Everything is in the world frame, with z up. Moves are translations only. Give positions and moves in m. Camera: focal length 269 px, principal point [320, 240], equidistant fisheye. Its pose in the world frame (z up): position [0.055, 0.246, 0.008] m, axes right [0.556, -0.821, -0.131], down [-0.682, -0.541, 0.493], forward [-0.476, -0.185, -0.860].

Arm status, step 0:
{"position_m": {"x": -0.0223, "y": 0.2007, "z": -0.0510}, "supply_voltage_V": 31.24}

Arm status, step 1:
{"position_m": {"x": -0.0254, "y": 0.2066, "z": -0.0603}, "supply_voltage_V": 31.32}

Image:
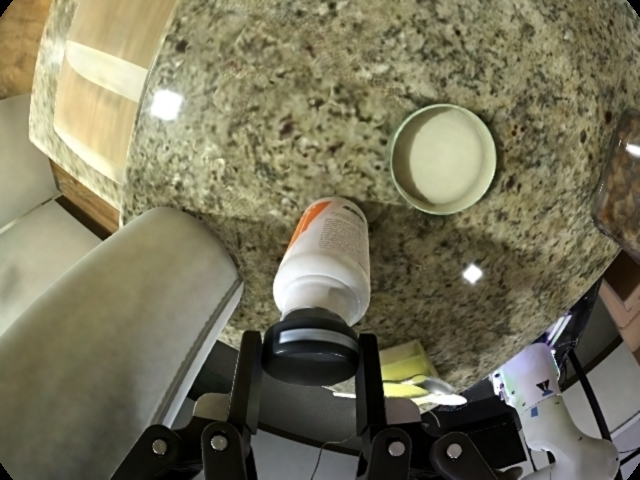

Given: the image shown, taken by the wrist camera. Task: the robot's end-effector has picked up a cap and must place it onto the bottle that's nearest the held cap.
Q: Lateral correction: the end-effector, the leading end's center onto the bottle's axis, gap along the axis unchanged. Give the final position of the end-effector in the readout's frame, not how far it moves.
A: {"x": -0.0255, "y": 0.2062, "z": -0.0603}
